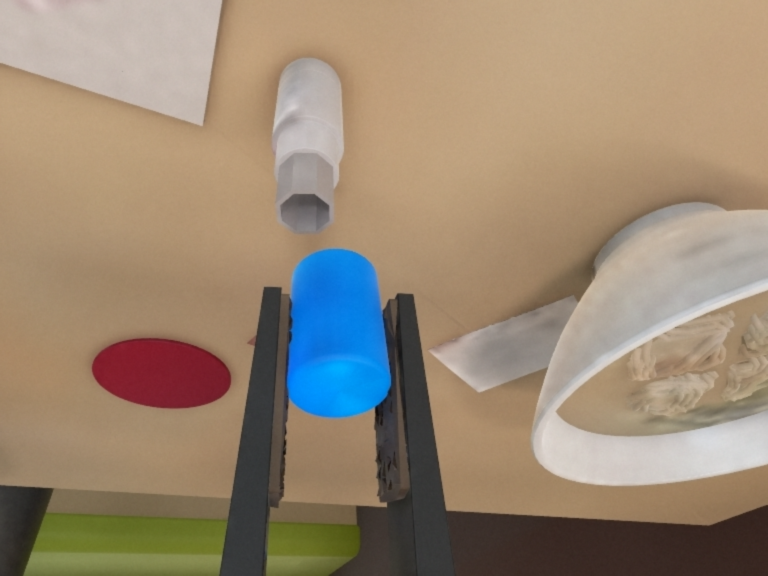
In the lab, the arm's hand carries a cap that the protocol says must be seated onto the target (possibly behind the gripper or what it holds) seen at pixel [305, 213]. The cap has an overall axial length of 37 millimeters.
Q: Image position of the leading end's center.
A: (335, 281)

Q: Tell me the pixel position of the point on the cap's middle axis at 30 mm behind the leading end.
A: (338, 366)

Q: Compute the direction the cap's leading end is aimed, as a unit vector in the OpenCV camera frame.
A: [-0.10, -0.68, 0.72]

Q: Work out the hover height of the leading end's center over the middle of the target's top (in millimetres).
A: 26 mm

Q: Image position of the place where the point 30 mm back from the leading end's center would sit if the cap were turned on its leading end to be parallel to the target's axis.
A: (336, 373)

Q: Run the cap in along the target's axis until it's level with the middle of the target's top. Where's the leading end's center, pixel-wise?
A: (333, 221)

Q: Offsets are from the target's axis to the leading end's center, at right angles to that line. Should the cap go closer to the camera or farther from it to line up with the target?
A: Closer

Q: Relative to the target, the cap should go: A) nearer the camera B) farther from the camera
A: A

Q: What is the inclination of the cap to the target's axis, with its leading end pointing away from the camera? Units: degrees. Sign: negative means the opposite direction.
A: 6

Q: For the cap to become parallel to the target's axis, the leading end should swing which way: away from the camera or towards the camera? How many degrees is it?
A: Towards, 6 degrees
